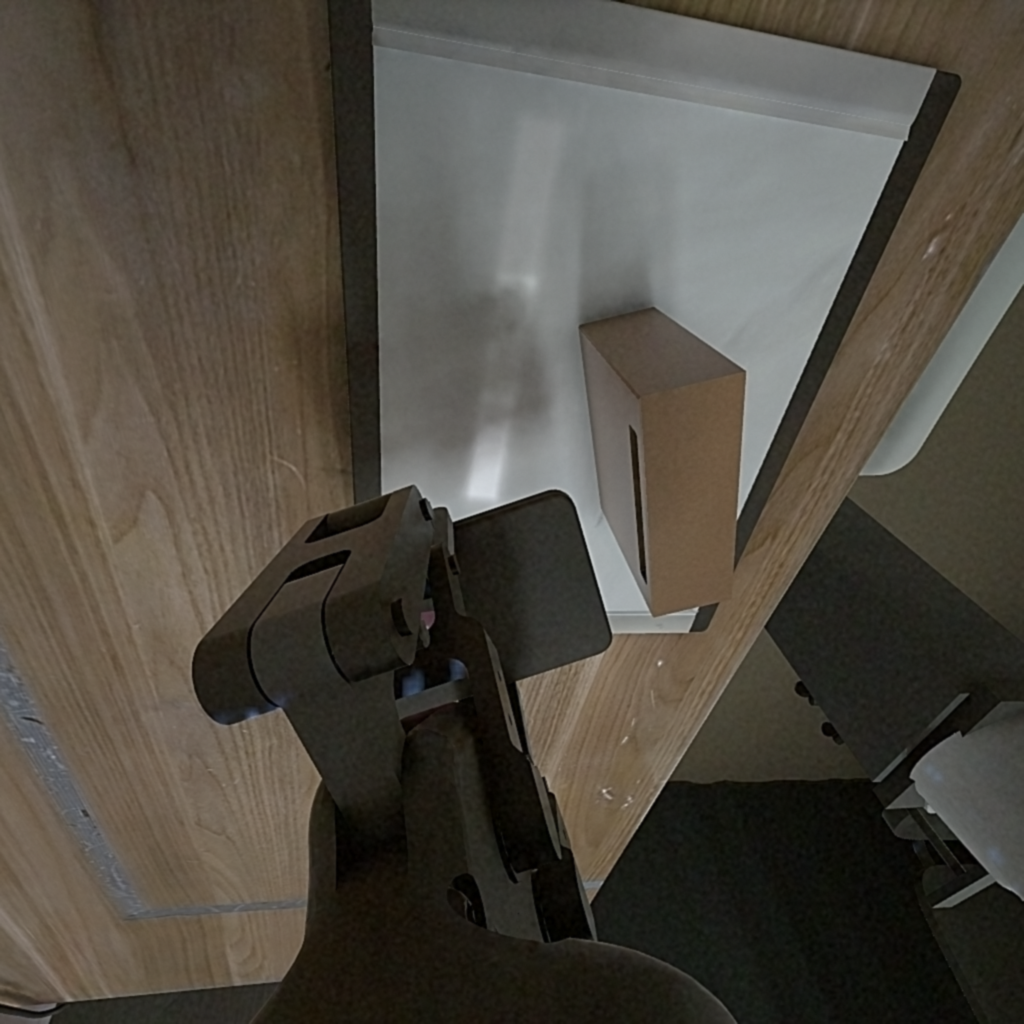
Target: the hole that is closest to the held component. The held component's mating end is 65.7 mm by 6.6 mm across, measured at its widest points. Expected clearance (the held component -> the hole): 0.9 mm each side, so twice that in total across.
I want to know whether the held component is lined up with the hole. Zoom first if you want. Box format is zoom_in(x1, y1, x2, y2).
zoom_in(400, 360, 880, 840)
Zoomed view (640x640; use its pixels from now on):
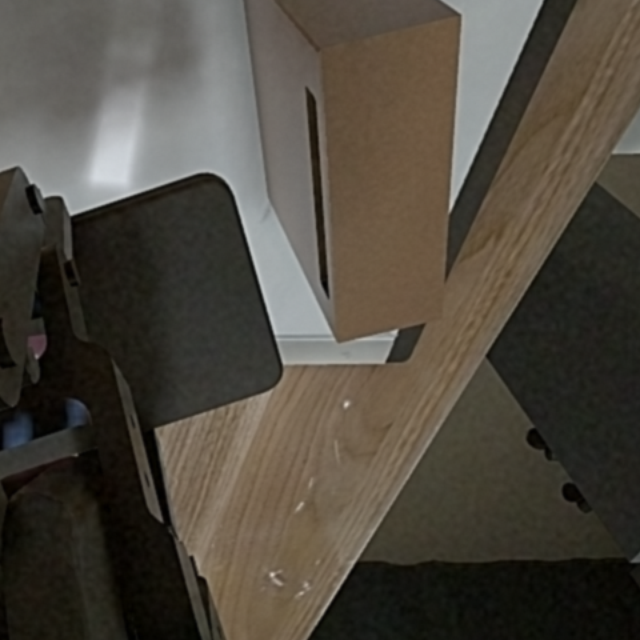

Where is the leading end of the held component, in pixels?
[258, 280]

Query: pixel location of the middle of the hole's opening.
[318, 202]

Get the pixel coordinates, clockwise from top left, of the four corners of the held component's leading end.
[225, 173], [231, 182], [288, 377], [281, 363]

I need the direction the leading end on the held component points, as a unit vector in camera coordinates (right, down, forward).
[0.95, -0.32, -0.02]

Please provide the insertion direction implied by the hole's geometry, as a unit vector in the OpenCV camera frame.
[0.97, -0.23, -0.01]

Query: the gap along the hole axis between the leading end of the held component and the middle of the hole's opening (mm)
21.5 mm

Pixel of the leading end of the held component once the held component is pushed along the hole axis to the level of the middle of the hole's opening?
[339, 261]

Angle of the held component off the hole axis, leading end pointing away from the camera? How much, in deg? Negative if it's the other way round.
-1

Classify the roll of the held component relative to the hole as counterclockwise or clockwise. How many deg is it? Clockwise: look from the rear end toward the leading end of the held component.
counterclockwise, 12 degrees

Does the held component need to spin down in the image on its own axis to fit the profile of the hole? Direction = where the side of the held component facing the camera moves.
yes

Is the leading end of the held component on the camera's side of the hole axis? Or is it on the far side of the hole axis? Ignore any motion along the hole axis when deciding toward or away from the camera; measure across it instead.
camera's side

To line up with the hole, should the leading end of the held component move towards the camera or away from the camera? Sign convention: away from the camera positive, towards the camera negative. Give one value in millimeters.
6.3

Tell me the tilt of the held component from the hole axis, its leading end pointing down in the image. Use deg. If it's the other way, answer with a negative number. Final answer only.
-5

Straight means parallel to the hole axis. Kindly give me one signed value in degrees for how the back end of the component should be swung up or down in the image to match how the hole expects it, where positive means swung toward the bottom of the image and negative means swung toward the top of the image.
-5°
